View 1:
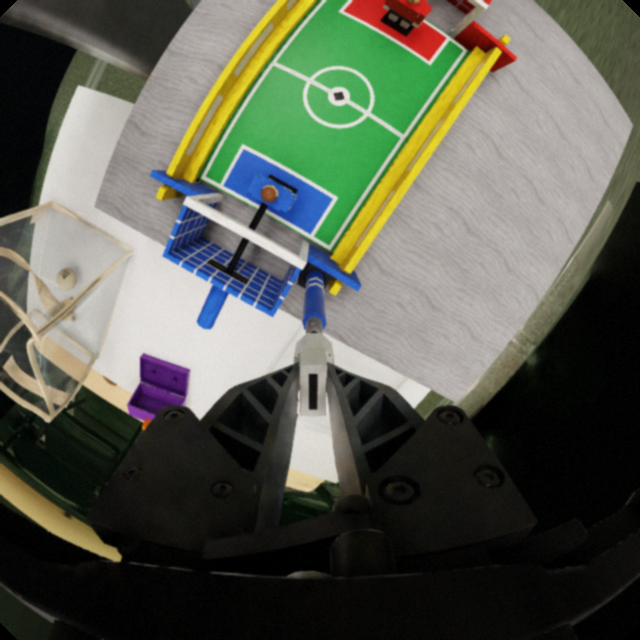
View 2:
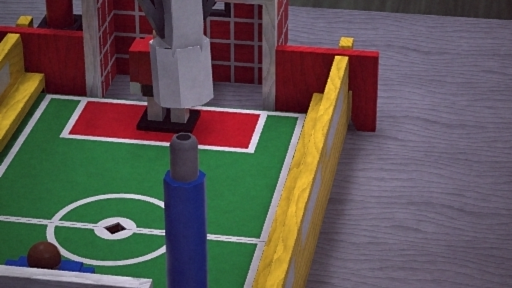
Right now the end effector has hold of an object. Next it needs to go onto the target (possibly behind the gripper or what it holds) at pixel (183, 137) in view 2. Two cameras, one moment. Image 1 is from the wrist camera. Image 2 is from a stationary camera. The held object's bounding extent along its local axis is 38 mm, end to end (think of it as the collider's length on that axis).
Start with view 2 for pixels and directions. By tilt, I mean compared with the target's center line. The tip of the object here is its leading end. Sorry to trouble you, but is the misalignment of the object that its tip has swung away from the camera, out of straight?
No

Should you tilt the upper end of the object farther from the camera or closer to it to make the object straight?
closer

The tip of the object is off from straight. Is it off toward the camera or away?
toward

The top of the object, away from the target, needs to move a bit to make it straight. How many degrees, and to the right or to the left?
3° to the right

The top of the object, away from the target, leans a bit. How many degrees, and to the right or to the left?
3° to the left

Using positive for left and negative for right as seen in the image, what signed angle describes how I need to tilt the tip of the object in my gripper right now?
3°
